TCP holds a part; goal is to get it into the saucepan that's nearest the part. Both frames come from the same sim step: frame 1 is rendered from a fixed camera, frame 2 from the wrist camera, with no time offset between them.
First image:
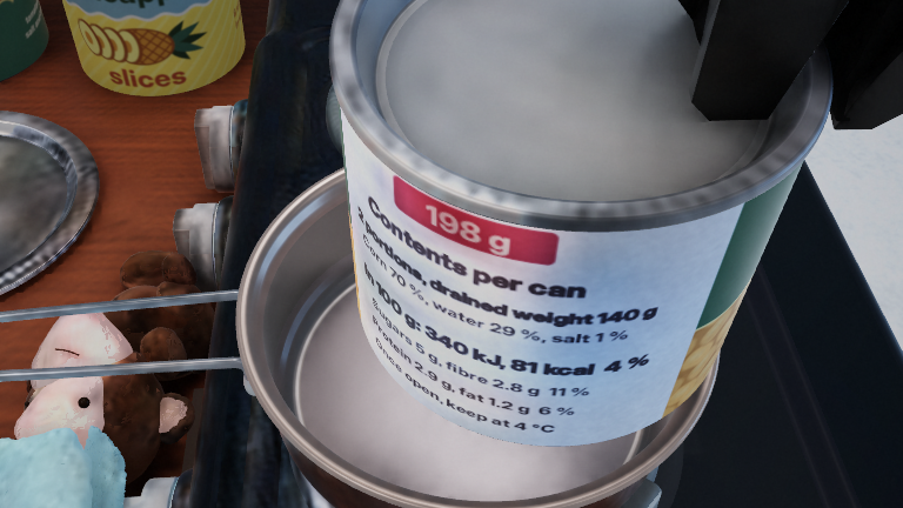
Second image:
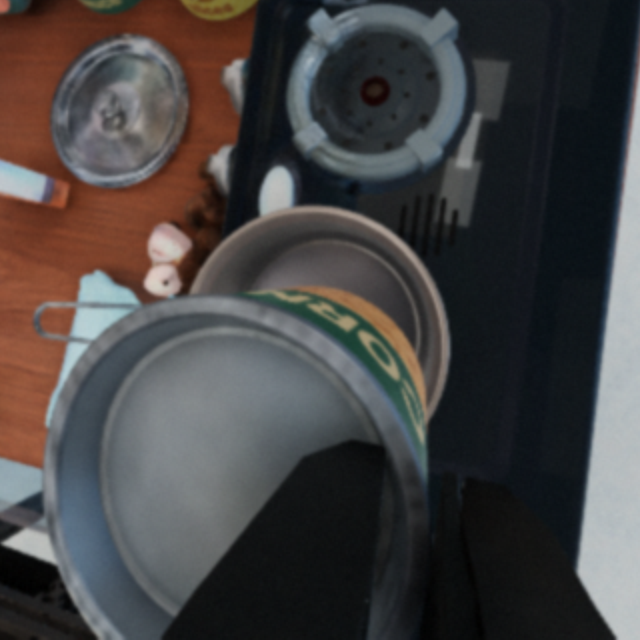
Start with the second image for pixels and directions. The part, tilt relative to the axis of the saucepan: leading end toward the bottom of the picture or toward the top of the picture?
Up
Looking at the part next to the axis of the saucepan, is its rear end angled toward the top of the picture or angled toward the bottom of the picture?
Down
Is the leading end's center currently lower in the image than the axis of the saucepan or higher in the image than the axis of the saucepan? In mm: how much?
Lower, 13.0 mm
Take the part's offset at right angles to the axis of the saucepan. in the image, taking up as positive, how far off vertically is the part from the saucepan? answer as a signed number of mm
-13.0 mm
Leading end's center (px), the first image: (540, 283)
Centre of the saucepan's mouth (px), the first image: (480, 299)
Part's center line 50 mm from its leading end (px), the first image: (572, 66)
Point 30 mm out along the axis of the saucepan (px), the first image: (491, 189)
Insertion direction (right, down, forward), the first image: [-0.04, 0.69, 0.72]
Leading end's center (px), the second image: (313, 394)
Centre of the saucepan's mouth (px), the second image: (306, 343)
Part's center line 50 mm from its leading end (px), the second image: (228, 491)
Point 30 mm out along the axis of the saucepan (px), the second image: (277, 356)
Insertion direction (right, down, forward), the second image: [0.18, 0.05, 0.98]
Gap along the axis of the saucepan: 17.7 mm
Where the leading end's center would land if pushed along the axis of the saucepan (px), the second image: (325, 381)
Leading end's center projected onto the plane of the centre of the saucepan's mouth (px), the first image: (530, 344)
